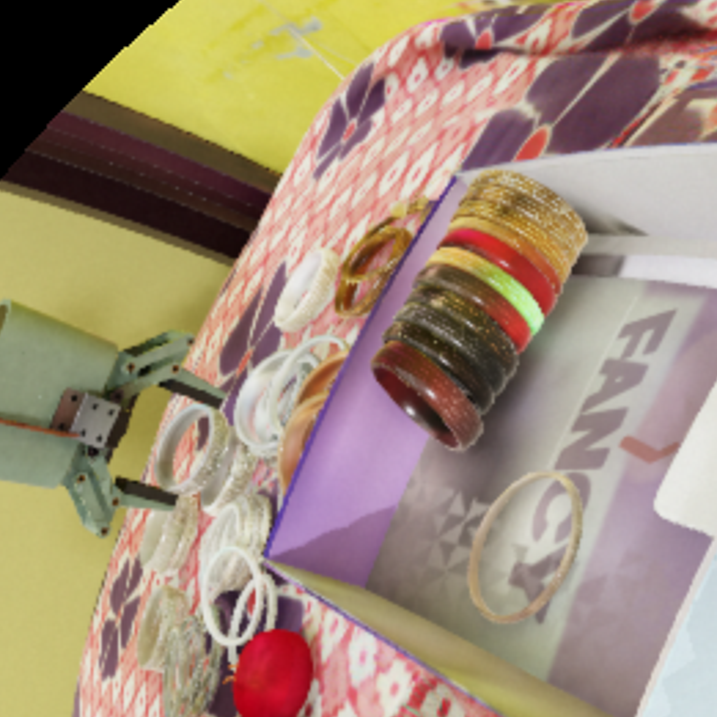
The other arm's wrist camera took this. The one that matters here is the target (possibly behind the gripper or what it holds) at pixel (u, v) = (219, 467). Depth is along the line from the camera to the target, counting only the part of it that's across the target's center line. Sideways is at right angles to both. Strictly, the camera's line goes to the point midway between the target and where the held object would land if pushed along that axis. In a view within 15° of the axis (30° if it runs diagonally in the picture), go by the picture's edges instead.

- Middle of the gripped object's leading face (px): [199, 452]
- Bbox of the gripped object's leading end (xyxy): [170, 409, 230, 496]
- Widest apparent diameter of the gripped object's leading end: 93 px
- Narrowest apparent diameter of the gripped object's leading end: 50 px
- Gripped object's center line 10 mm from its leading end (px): [190, 449]
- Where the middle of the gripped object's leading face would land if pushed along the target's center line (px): [215, 456]
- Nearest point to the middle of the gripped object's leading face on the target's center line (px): [202, 463]
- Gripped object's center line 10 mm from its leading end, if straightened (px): [187, 449]
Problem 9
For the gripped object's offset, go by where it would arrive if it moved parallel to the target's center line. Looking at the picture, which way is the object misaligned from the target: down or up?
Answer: Up
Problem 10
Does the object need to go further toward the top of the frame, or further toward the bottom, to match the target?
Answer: Further toward the bottom
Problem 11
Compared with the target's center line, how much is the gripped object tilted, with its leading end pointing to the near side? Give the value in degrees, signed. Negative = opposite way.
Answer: -23.0
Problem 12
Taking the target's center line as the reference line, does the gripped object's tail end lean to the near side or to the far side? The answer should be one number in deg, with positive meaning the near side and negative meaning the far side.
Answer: +23.0
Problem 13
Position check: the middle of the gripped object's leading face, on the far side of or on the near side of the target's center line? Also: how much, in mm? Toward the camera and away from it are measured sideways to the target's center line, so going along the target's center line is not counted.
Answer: Hard to tell from this view: probably between 7 mm to the far side and 36 mm to the far side. I'd look again from closer, or from another side.
